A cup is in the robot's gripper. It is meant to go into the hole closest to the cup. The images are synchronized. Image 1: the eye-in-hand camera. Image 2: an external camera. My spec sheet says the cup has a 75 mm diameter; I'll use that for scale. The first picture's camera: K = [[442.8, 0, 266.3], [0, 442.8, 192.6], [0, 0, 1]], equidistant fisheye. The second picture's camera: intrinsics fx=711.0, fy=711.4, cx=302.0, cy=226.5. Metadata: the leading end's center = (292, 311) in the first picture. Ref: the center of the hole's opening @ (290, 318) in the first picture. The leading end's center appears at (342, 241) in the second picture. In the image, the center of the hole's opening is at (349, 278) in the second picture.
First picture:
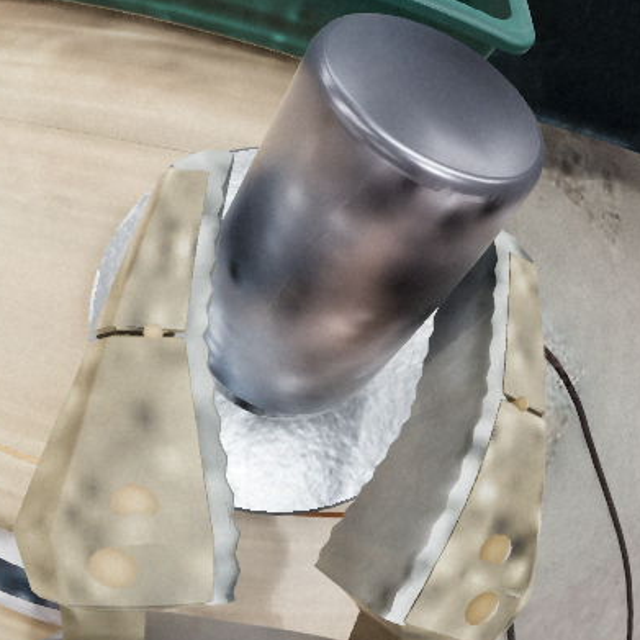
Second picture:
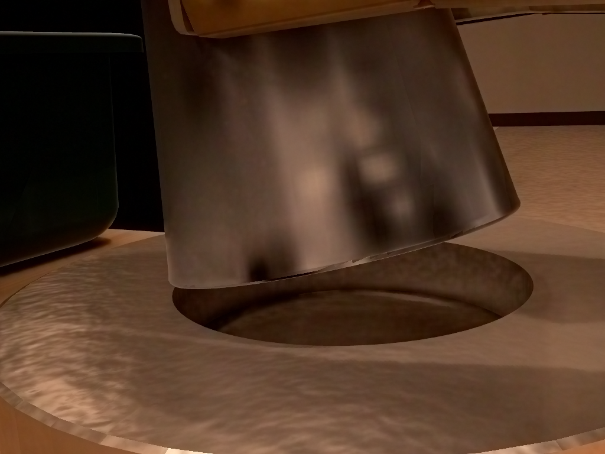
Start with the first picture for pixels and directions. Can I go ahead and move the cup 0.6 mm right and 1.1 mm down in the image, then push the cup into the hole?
No. Swing the cup's back end 4.1° left and 11.8° down in the image, pivoting on its leading end. Then make that move, and slide it straight in.
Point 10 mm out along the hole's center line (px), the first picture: (295, 313)
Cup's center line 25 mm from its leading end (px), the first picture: (314, 281)
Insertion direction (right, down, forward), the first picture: [-0.15, 0.43, 0.89]
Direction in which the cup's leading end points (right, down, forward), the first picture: [-0.21, 0.60, 0.77]
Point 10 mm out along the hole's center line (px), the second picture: (347, 233)
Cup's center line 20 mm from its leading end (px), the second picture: (322, 150)
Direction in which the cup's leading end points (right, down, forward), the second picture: [0.22, 0.97, 0.08]
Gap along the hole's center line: 8.4 mm
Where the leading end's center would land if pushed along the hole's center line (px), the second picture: (343, 279)
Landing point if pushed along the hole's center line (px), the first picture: (288, 315)
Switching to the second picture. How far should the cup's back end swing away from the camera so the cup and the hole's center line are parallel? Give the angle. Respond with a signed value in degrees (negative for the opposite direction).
-7.1
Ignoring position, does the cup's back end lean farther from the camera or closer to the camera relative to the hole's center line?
Farther
